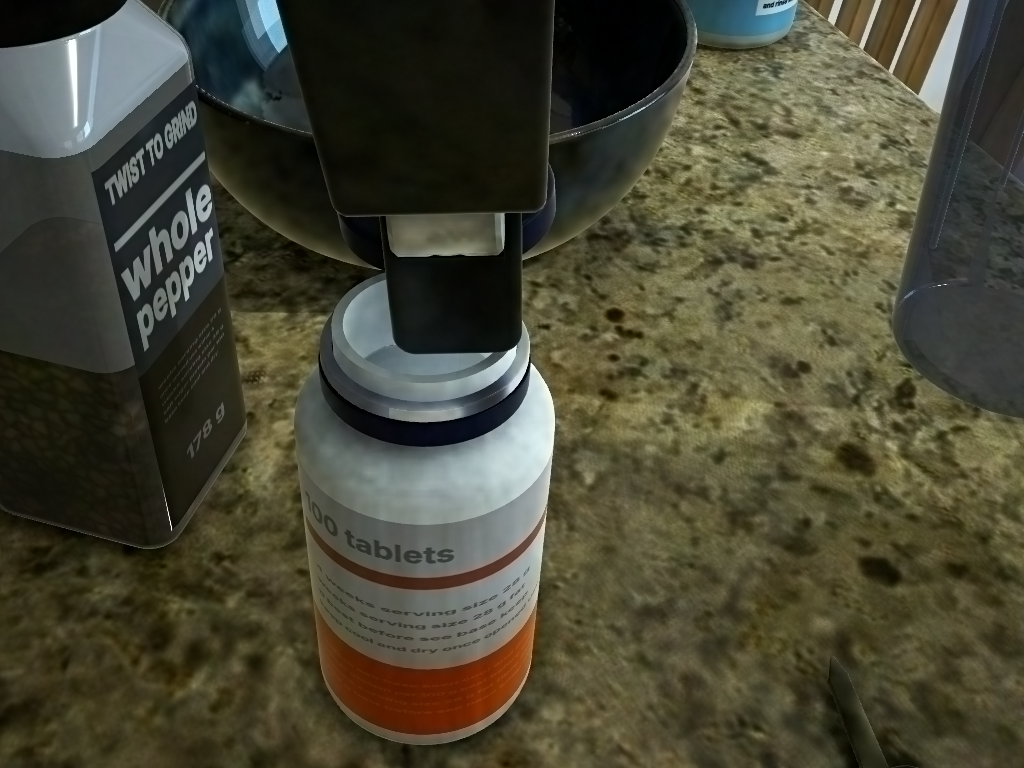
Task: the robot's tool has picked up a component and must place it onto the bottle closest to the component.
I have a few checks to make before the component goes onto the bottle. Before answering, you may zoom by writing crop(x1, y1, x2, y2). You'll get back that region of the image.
crop(210, 50, 610, 450)
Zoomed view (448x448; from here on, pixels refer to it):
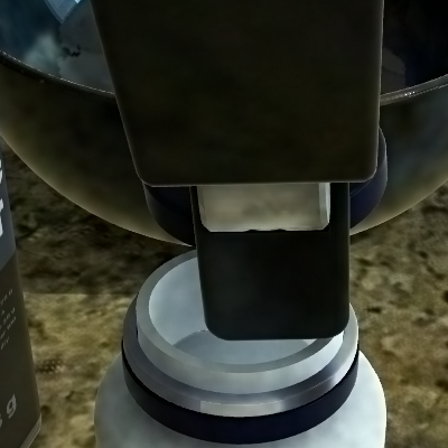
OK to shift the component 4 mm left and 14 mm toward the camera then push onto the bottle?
Not yet. Swing the component's tail end 7° right, pivoting on its lower end. Then make that move, and push it straight on.
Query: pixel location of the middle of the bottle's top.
[241, 304]
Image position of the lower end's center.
[266, 182]
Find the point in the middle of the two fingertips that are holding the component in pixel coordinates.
[281, 246]
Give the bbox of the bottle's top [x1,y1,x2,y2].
[135, 243, 344, 373]
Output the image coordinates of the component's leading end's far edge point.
[266, 119]
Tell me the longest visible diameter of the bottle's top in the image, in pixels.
209 px
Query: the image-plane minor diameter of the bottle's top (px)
130 px
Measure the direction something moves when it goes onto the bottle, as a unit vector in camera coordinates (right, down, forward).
[-0.05, 0.75, 0.66]
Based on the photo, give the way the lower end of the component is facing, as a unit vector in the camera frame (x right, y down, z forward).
[0.07, 0.73, 0.68]
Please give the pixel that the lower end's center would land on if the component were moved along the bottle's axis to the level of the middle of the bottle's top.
[266, 252]
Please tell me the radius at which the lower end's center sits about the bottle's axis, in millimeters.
14 mm
